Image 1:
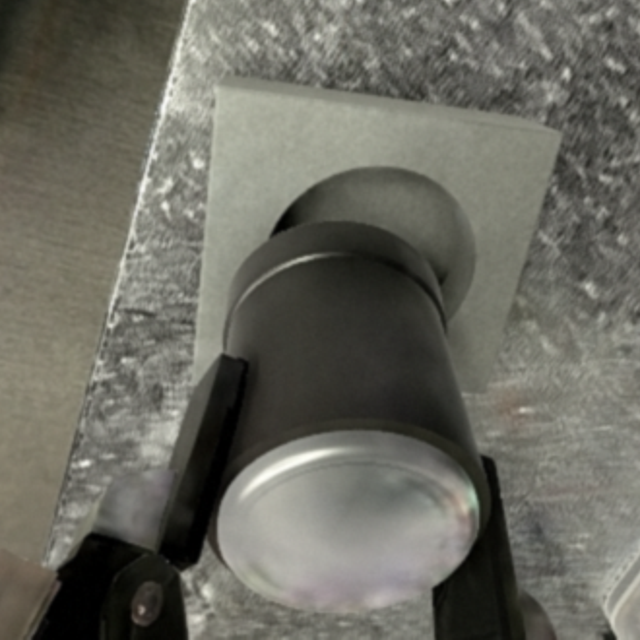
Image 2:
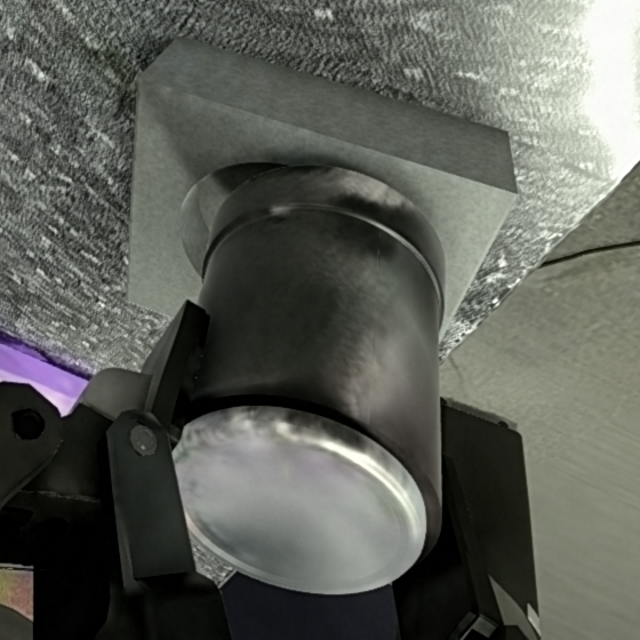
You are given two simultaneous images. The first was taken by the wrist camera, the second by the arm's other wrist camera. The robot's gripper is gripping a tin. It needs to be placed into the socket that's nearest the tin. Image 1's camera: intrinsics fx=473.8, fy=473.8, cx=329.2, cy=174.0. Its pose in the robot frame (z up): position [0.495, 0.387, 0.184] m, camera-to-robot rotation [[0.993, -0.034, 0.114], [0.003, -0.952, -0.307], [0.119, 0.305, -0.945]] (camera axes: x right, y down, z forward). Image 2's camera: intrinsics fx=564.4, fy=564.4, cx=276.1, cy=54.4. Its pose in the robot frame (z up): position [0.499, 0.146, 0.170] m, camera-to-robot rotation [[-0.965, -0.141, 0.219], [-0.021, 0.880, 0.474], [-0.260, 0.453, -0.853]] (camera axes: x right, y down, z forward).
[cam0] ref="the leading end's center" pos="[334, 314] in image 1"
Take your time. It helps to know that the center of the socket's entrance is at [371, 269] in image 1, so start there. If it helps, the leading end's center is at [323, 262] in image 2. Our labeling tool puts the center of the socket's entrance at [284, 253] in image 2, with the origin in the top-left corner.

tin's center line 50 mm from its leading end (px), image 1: [344, 445]
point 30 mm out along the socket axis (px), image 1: [391, 318]
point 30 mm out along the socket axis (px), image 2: [259, 327]
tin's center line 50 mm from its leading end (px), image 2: [300, 411]
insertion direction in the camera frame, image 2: [0.26, -0.45, 0.85]
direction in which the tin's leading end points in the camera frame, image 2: [0.19, -0.38, 0.90]
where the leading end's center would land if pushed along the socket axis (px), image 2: [329, 239]
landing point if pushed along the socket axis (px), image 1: [330, 298]
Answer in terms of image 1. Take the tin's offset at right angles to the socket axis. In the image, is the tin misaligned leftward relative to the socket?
Yes
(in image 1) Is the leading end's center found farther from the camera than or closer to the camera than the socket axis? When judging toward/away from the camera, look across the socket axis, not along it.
farther
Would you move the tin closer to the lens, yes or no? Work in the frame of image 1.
Yes
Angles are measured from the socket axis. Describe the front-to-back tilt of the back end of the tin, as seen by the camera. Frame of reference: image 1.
Leaning away from the camera
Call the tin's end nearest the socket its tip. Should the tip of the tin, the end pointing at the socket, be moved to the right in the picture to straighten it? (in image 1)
No
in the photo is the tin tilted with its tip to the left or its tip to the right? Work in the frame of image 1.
right
